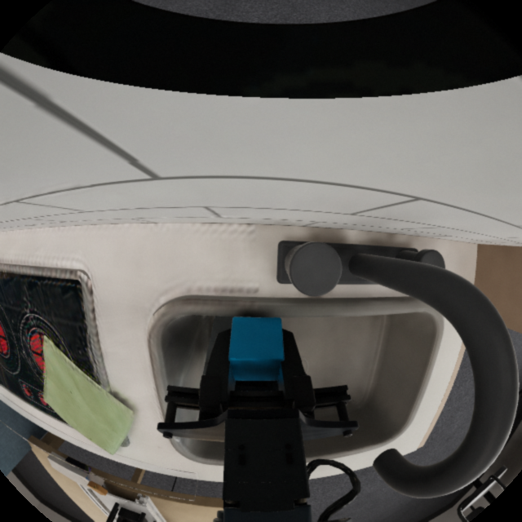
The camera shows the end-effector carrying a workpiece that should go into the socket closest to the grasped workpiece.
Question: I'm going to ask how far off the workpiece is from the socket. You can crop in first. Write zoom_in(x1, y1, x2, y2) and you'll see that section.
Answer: zoom_in(180, 310, 300, 430)
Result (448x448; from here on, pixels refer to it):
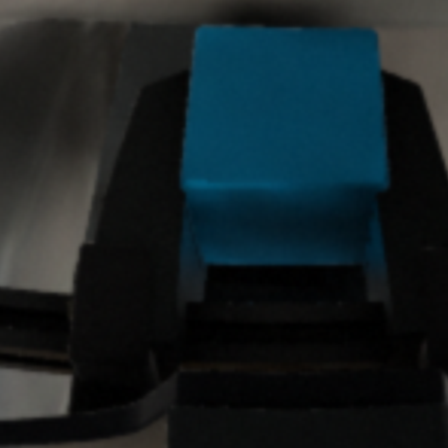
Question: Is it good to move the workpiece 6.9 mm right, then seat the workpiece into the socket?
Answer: No. That move goes the wrong way. Tilt the workpiece's tail end 6 degrees away from the camera, pivoting on its leading end. Shift the workpiece 6.9 mm left. Then guide it straight in.
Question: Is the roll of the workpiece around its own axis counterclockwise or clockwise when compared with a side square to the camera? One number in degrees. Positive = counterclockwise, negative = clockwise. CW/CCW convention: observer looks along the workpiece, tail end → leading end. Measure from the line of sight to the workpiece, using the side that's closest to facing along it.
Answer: 4
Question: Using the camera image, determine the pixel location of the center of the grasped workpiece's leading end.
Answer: (281, 190)
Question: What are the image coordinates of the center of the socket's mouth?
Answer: (241, 204)
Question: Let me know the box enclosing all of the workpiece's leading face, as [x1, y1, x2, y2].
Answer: [190, 116, 369, 269]
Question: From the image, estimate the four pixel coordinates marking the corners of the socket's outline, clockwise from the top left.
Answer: (161, 125), (332, 136), (335, 290), (138, 277)
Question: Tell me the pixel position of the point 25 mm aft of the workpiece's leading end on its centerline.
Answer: (287, 118)
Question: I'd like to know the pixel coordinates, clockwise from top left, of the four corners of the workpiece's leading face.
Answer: (202, 116), (361, 122), (369, 269), (190, 264)
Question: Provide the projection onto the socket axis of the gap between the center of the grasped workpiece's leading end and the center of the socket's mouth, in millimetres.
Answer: 6.4 mm
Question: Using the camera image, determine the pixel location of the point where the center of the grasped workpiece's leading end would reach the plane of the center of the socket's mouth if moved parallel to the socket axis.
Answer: (279, 209)
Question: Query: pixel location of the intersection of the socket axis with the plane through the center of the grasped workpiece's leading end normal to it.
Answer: (242, 186)
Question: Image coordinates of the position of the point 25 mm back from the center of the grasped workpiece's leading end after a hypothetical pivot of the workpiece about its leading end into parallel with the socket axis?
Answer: (290, 106)
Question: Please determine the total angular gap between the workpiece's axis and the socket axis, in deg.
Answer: 6 degrees
